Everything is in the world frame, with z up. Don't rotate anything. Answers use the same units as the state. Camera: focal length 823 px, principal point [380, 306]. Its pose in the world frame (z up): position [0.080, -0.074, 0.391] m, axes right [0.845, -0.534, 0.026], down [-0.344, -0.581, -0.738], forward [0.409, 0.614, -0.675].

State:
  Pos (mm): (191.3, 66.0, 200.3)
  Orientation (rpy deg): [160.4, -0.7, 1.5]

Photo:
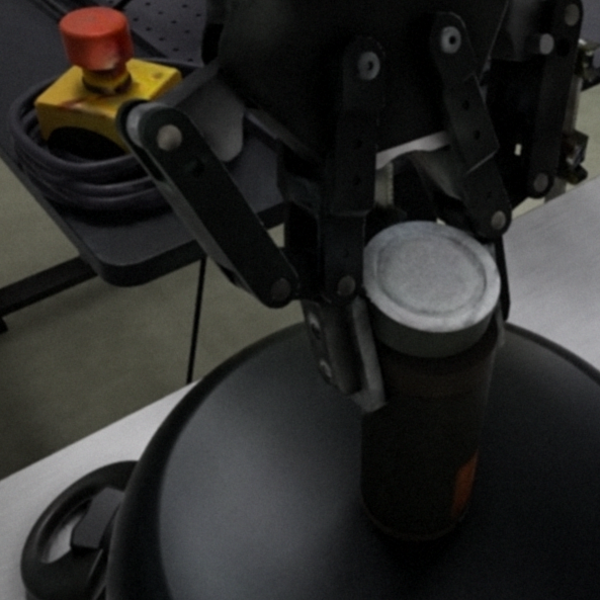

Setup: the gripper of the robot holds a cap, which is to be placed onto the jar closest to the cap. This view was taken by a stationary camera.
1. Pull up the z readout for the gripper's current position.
200.3
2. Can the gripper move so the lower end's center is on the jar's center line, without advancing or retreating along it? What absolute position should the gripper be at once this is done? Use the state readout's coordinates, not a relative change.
(191.8, 61.9, 200.3)
